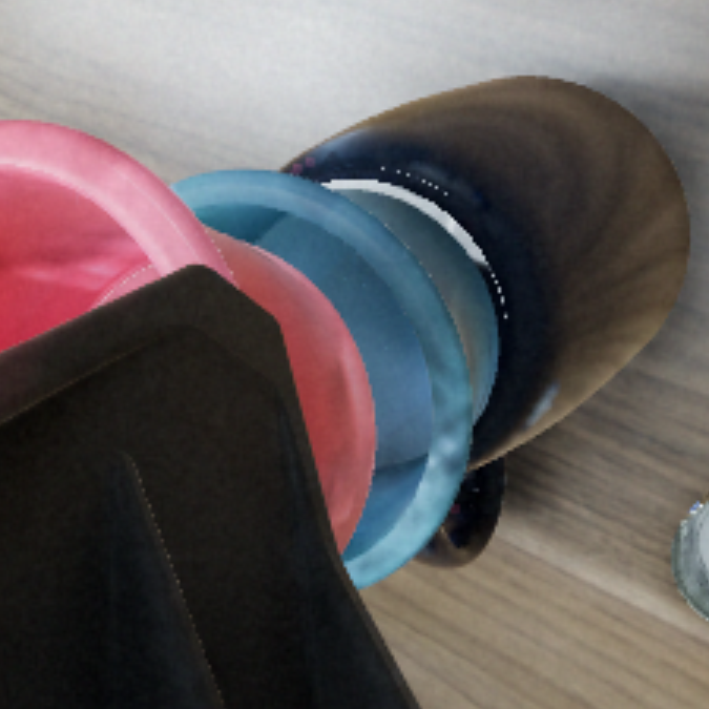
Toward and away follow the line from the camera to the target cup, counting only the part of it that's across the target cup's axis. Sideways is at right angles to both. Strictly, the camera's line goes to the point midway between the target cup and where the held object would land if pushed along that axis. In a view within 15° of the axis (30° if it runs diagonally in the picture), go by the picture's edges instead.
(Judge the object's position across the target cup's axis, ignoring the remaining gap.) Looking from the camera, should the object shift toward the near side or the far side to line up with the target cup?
Far side

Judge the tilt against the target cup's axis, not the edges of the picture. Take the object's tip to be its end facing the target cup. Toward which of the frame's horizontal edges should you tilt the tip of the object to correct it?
Toward the top edge

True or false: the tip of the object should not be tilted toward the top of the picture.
False
